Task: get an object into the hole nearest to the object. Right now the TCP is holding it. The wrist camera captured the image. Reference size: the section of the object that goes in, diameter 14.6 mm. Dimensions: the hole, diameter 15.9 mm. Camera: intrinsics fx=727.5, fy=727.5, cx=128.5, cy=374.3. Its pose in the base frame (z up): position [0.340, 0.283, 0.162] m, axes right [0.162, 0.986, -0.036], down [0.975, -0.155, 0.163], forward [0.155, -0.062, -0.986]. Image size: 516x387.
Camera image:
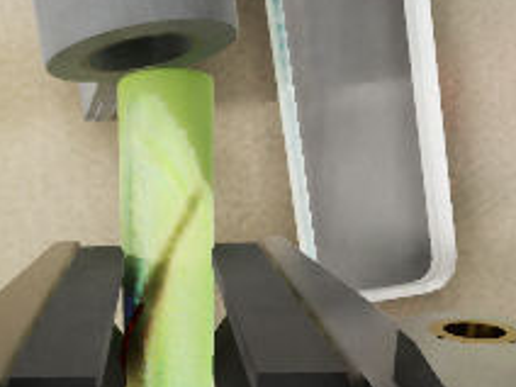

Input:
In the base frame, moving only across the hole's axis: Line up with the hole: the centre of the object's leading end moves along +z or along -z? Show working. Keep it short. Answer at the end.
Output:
Move right ≈ -3.0 mm, along [0.00, 1.00, 0.04]
Move to the far side ≈ -4.8 mm, along [0.00, 0.04, -1.00]
z: -3.0 × 0.04 + -4.8 × -1.0 = 4.7 mm
Final answer: +z

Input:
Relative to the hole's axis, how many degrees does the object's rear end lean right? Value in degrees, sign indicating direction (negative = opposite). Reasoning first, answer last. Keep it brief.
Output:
Leading end at [165, 79]
30 mm back along its center line: [167, 275]
If it were straight, that would be at [194, 273]
The difference has a component of 26.6 px left
At about 6.26 px/mm, that's 26.6 / 6.26 = 4.2 mm
Its rear end leans asin(4.2 / 30) = 8° that way, so its leading end points right
Final answer: -8

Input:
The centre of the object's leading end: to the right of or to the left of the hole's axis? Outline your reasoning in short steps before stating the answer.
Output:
Leading end at [165, 79], hole at [141, 54]
Gap along the axis ≈ 3.0 mm
Pushed straight in, it lands at [162, 58]
Its miss has a component of 20.3 px right
Scale that way ≈ 6.68 px/mm
Offset = 20.3 / 6.68 = 3.0 mm
Final answer: right

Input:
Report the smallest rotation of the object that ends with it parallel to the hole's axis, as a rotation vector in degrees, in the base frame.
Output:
[0, 1, 8]

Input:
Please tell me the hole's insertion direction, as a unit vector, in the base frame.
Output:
[-1.00, 0.00, 0.00]

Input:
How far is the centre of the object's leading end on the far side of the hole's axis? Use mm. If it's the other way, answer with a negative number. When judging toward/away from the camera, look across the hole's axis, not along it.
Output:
4.8

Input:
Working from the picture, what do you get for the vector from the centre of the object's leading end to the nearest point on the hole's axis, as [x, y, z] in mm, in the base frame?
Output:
[0.0, -3.2, 4.7]

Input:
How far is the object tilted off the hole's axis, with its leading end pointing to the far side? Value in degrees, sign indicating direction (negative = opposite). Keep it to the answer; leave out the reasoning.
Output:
1
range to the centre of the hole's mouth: 11.7 cm
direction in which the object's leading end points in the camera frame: [-0.02, -0.99, -0.15]
